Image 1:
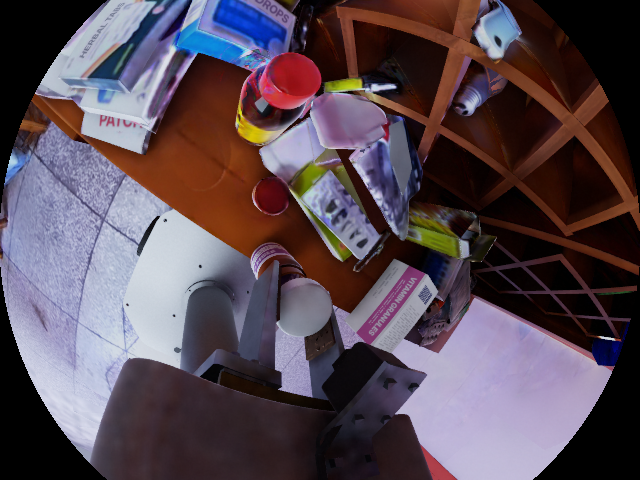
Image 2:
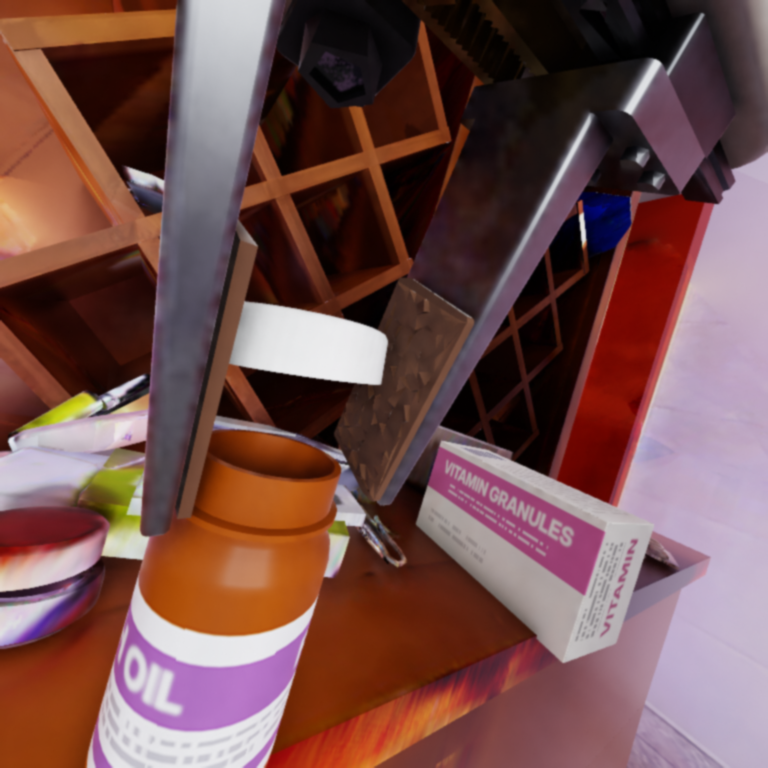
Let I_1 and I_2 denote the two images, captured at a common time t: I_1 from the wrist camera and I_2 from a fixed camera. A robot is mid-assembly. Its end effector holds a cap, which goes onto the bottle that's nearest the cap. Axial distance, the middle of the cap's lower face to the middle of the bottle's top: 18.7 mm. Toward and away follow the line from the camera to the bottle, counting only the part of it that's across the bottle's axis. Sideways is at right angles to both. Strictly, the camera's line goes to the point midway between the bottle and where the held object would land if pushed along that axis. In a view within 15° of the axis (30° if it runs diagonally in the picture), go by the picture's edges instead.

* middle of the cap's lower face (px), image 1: (299, 304)
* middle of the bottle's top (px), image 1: (290, 291)
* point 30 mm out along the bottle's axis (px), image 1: (306, 314)
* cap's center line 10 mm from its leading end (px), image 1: (304, 311)
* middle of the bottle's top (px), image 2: (273, 452)
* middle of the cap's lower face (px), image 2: (298, 370)
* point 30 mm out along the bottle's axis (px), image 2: (311, 320)
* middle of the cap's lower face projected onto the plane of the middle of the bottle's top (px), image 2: (274, 452)
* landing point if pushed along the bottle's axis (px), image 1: (290, 291)
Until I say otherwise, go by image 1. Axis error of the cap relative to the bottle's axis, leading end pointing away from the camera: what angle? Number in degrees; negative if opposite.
7
